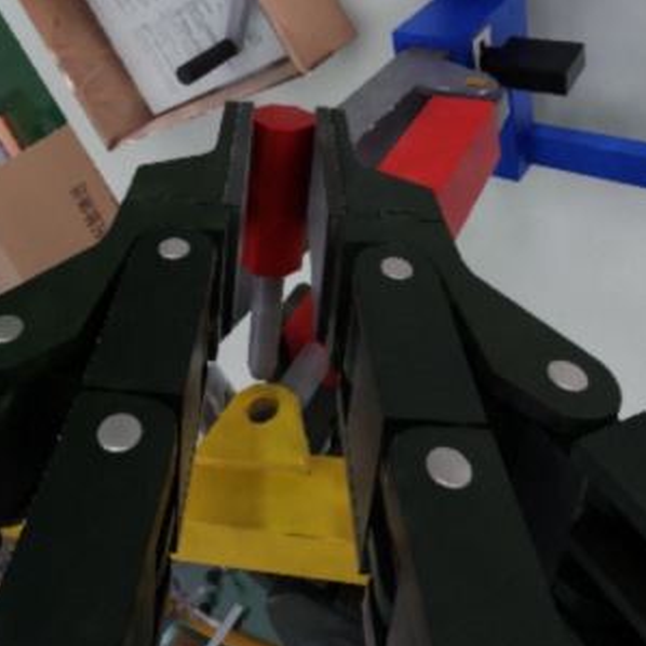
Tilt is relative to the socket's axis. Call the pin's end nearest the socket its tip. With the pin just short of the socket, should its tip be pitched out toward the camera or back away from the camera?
Back away from the camera
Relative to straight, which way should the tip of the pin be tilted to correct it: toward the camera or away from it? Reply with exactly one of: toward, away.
away
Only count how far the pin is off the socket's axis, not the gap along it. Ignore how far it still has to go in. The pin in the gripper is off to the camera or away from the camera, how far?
To the camera, 2.4 mm.
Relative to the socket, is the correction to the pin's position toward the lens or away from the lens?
Away from the lens
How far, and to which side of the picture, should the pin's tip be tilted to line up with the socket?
15° to the right
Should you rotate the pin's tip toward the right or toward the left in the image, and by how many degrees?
Toward the right, 15°
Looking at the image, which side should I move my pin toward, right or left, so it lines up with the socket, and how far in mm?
Left, 1.7 mm
